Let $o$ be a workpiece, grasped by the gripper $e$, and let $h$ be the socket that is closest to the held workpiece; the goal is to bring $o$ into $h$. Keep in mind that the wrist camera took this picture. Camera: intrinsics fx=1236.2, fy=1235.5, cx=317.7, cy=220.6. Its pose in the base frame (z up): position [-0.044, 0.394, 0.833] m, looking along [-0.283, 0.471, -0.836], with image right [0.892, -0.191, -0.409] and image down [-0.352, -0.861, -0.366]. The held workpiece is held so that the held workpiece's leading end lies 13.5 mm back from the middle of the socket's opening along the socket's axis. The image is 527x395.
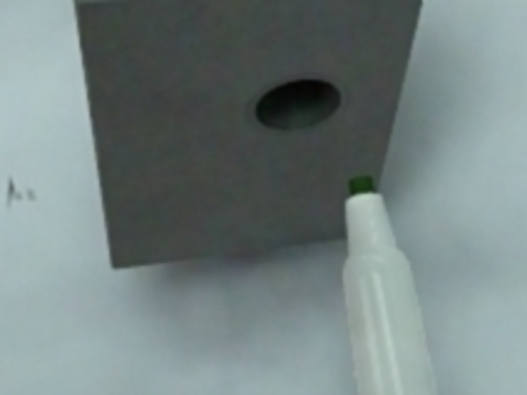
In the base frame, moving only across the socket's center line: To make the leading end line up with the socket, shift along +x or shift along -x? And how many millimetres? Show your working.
Move right ≈ -5.1 mm, along [0.96, 0.00, -0.30]
Move farther from the camera ≈ 2.1 mm, along [-0.30, 0.00, -0.96]
x: -5.1 × 0.96 + 2.1 × -0.3 = -5.5 mm
Answer: -x, 5.5 mm
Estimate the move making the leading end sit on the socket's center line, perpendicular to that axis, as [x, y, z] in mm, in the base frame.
[-5.5, 0.0, -0.5]
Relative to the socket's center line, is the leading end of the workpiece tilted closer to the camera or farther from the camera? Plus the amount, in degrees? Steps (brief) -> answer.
Leading end at (360, 181)
20 mm back along its center line: (389, 347)
If it were straight, that would be at (398, 337)
The difference has a component of 8.8 px farther from the camera
At about 3.44 px/mm, that's 8.8 / 3.44 = 2.6 mm
Its rear end leans asin(2.6 / 20) = 7° that way, so its leading end points closer to the camera
Answer: Closer, 7°
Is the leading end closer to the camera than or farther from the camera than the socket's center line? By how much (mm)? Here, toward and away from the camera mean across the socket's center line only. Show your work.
Leading end at (360, 181), socket at (298, 105)
Gap along the axis ≈ 13.5 mm
Pushed straight in, it lands at (337, 86)
Its miss has a component of 9.8 px closer to the camera
Scale that way ≈ 4.59 px/mm
Offset = 9.8 / 4.59 = 2.1 mm
Answer: Closer, 2.1 mm
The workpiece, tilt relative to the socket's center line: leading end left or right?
Right
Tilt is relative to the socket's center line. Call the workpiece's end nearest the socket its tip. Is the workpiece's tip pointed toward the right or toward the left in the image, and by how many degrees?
Toward the right, 3°
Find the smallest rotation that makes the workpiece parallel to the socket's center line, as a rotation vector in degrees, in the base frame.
[-6, 0, 5]
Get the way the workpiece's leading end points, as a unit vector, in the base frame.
[0.09, 0.99, 0.10]
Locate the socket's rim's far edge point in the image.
(304, 128)
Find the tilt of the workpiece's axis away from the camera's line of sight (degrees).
68°
